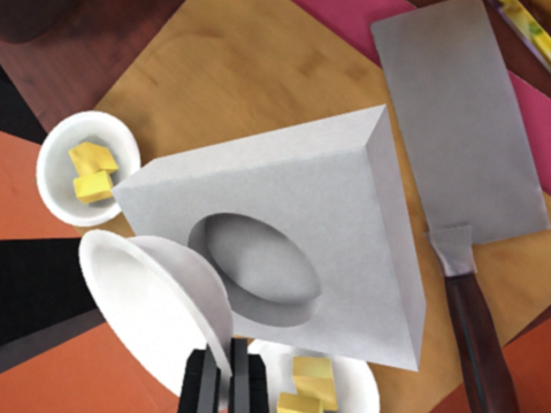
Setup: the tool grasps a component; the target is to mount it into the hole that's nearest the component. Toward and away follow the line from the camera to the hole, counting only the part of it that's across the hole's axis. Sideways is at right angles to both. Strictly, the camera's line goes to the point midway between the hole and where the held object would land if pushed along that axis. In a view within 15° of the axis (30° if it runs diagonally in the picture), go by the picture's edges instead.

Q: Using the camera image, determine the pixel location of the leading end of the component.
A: (195, 279)
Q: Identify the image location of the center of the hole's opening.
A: (248, 274)
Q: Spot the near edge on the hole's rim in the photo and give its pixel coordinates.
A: (282, 233)
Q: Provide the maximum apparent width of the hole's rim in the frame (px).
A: 150 px
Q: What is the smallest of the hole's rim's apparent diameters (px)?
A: 92 px
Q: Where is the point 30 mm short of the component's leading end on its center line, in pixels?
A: (151, 319)
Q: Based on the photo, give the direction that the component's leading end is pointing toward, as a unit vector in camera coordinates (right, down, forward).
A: [0.63, -0.46, 0.62]
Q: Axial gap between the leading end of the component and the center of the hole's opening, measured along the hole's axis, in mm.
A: 12.3 mm
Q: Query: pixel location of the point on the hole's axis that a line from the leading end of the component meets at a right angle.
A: (236, 291)
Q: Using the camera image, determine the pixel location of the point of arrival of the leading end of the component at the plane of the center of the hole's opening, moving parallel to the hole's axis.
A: (208, 264)
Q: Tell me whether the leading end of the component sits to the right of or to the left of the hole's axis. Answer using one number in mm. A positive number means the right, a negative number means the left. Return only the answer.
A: -19.4
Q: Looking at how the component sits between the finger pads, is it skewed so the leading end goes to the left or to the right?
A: Right
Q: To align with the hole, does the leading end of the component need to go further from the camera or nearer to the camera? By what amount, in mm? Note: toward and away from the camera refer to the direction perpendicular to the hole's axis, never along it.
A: Nearer, 14.0 mm
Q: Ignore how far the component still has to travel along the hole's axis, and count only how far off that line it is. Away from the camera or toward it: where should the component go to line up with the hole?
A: Toward it
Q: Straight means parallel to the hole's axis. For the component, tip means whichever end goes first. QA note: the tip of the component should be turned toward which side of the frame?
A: Left
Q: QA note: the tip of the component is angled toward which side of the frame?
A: Right
